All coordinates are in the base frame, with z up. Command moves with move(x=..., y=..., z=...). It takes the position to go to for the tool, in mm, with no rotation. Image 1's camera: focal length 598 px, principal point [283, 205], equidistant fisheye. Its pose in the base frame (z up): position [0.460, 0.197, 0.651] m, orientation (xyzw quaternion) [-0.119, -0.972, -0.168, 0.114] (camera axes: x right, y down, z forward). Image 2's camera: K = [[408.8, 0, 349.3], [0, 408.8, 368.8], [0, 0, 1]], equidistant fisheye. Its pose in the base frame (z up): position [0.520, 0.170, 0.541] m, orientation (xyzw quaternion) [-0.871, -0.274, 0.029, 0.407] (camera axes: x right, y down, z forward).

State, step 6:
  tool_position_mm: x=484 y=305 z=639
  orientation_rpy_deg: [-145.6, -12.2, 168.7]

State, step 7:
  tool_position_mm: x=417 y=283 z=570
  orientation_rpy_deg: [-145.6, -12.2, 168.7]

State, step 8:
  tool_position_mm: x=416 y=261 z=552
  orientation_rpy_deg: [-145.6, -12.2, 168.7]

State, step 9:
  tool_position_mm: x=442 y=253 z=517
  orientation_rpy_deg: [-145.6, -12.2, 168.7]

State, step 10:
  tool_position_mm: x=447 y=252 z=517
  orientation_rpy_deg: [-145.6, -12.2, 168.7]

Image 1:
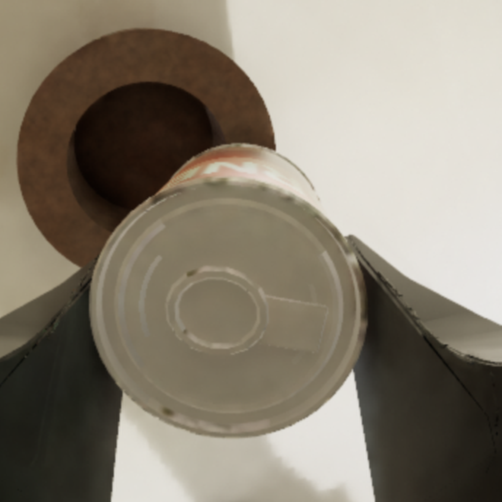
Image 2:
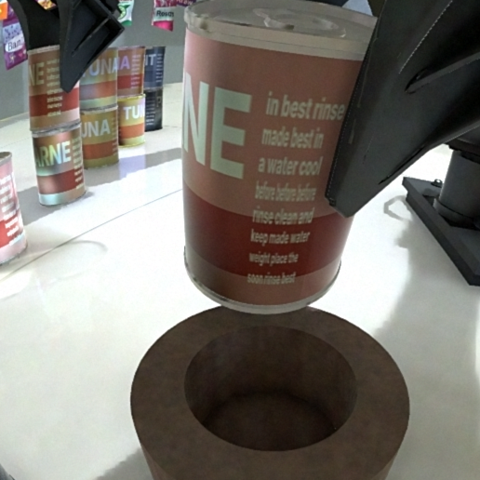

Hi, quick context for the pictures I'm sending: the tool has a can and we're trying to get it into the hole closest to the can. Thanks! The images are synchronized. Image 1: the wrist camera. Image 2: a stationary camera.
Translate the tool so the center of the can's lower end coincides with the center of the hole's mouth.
move(x=470, y=231, z=488)
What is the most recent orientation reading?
[-145.6, -12.2, 168.7]
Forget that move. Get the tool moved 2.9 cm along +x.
move(x=476, y=252, z=517)
